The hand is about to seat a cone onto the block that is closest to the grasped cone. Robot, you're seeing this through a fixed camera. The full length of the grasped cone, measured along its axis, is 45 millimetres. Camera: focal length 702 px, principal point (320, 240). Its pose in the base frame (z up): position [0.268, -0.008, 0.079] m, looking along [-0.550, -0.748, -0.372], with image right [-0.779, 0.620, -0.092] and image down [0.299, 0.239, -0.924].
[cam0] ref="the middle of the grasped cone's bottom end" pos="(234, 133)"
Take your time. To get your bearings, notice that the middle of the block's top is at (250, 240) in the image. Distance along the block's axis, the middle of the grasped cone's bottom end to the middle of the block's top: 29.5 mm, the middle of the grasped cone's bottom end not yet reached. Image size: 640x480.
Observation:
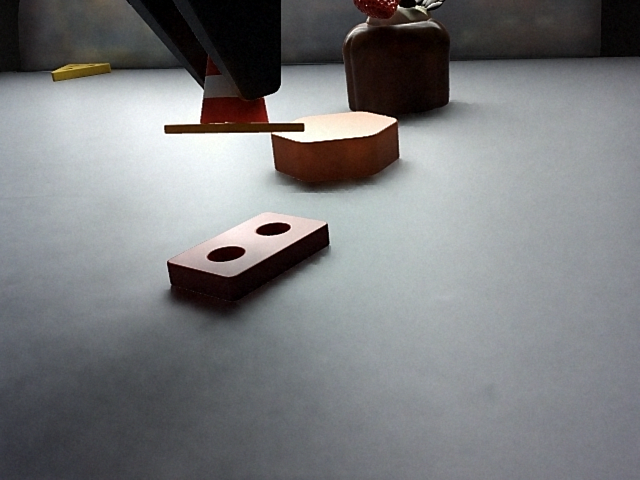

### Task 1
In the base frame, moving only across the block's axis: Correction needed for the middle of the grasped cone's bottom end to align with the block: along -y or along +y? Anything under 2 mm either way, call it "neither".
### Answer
+y
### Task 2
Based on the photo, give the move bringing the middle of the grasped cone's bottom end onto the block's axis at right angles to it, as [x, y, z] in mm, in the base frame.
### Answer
[3.5, 6.1, 0.0]
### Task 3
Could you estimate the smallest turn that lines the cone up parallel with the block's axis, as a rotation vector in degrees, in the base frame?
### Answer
[-7, 12, 0]
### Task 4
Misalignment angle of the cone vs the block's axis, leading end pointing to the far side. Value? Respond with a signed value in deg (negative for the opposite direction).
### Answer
-12
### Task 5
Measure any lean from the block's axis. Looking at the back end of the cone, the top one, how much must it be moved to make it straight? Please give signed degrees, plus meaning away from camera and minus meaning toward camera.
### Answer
-12°
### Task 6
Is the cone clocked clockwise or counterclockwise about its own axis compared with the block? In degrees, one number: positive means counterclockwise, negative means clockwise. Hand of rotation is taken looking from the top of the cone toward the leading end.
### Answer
-7
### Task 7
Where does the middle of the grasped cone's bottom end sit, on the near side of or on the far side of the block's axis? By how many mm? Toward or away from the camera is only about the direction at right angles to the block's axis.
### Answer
7 mm to the far side
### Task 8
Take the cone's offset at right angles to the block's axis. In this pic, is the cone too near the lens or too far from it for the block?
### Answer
Too far
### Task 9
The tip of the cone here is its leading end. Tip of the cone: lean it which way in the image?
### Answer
Right
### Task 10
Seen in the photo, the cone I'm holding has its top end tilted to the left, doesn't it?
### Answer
No
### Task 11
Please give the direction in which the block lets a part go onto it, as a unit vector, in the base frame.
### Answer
[0.00, 0.00, -1.00]
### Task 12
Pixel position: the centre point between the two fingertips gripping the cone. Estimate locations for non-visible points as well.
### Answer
(242, 99)
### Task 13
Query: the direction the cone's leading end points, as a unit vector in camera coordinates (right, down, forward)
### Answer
[0.01, 0.99, 0.15]
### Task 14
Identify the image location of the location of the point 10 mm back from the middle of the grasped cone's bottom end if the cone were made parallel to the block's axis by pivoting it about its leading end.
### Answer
(229, 96)
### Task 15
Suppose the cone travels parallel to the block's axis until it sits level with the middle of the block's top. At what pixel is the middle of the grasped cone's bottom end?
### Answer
(248, 232)
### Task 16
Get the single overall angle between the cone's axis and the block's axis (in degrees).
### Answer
14
